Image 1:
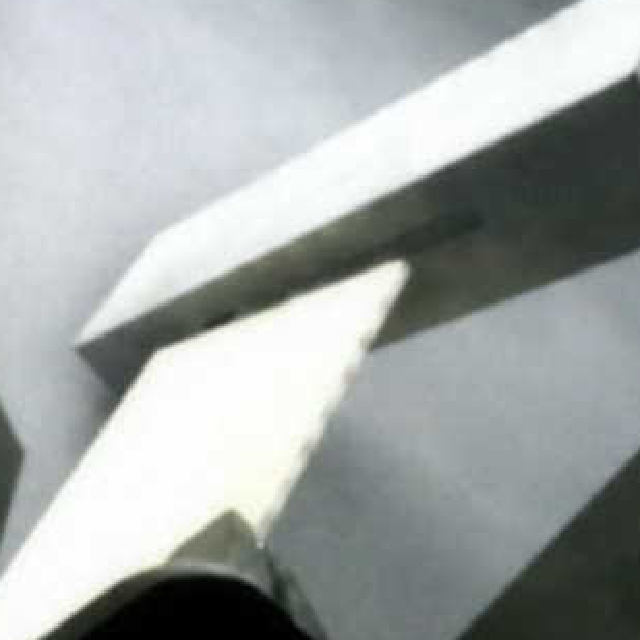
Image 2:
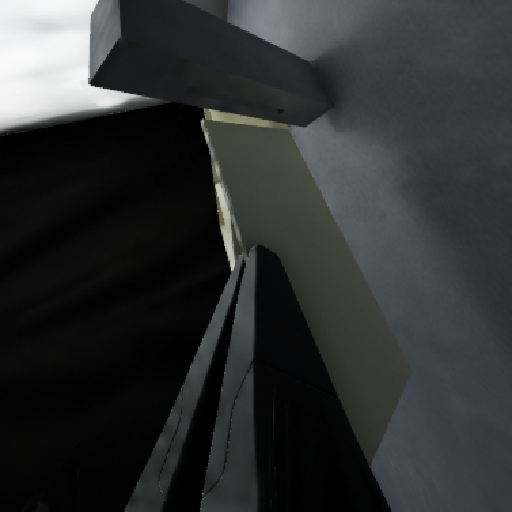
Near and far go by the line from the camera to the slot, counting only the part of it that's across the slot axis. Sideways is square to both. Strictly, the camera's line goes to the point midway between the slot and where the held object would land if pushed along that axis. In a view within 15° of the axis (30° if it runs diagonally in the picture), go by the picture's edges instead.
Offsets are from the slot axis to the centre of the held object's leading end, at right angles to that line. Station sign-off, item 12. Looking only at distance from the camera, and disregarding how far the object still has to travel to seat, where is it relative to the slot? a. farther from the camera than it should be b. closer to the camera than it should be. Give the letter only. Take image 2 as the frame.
a
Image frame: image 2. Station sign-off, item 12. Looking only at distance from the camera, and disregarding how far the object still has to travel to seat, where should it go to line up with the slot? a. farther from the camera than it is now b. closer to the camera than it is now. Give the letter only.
b
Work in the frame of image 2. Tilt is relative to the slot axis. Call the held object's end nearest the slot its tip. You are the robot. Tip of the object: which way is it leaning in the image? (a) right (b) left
b
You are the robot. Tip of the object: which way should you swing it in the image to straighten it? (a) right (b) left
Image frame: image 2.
a
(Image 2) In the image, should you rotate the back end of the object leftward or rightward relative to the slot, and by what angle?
Leftward, 4°
